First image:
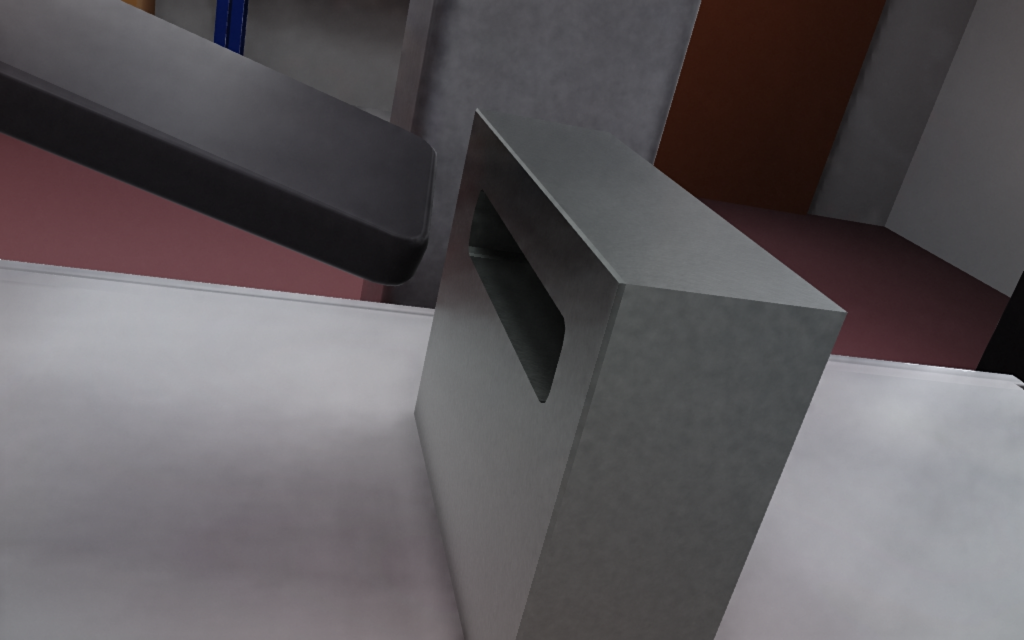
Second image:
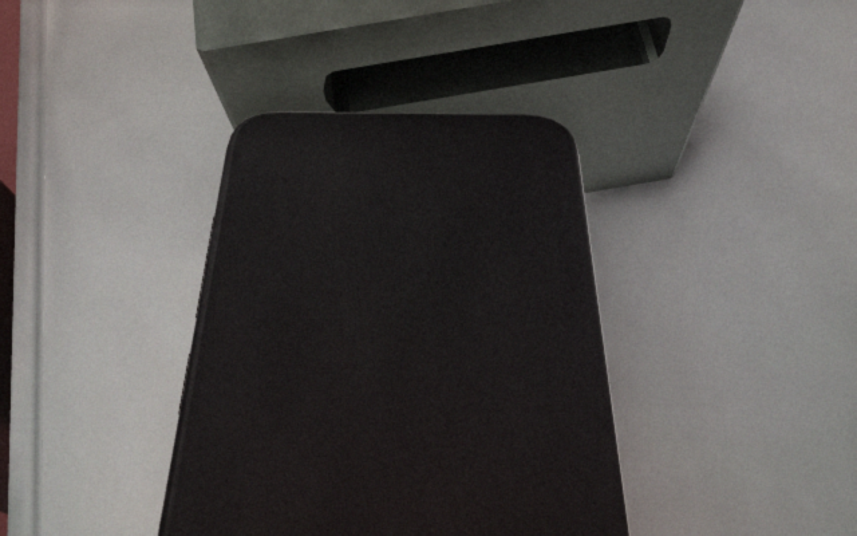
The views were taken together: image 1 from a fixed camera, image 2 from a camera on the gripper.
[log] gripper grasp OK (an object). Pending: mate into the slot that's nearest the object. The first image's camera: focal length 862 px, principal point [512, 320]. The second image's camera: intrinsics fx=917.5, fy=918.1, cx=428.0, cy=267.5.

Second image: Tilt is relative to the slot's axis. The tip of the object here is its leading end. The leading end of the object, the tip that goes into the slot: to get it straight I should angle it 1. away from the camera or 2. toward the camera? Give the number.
2
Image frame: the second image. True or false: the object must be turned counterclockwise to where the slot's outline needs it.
True
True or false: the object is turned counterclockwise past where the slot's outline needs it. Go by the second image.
False
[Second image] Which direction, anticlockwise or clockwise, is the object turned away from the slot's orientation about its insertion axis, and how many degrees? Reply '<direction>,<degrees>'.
clockwise,5
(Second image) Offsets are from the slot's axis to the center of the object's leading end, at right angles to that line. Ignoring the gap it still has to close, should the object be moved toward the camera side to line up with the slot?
No
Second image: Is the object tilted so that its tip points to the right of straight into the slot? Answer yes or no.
yes
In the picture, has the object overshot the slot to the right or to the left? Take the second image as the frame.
It has overshot to the left.
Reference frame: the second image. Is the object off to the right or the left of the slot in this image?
The left
